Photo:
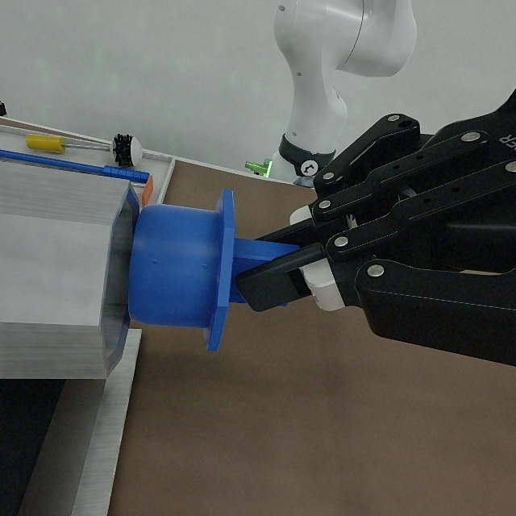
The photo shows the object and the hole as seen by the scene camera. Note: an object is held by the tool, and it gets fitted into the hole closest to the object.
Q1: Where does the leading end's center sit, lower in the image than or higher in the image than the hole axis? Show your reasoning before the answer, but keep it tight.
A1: Leading end at [139, 262], hole at [125, 277]
Gap along the axis ≈ 1.2 mm
Pushed straight in, it lands at [136, 262]
Its miss has a component of 15.6 px toward the top of the picture
Scale that way ≈ 2.76 px/mm
Offset = 15.6 / 2.76 = 5.7 mm
=> higher

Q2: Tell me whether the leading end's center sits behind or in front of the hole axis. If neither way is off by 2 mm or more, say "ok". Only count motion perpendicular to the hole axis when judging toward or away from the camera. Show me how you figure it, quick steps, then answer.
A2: Leading end at [139, 262], hole at [125, 277]
Gap along the axis ≈ 1.2 mm
Pushed straight in, it lands at [136, 262]
Its miss has a component of 9.4 px away from the viewer
Scale that way ≈ 0.4 px/mm
Offset = 9.4 / 0.4 = 23.5 mm
=> behind

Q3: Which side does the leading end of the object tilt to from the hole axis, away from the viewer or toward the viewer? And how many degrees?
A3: away, 1°
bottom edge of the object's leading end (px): [133, 320]
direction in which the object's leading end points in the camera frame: [-0.97, -0.10, -0.21]
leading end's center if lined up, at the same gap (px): [129, 277]
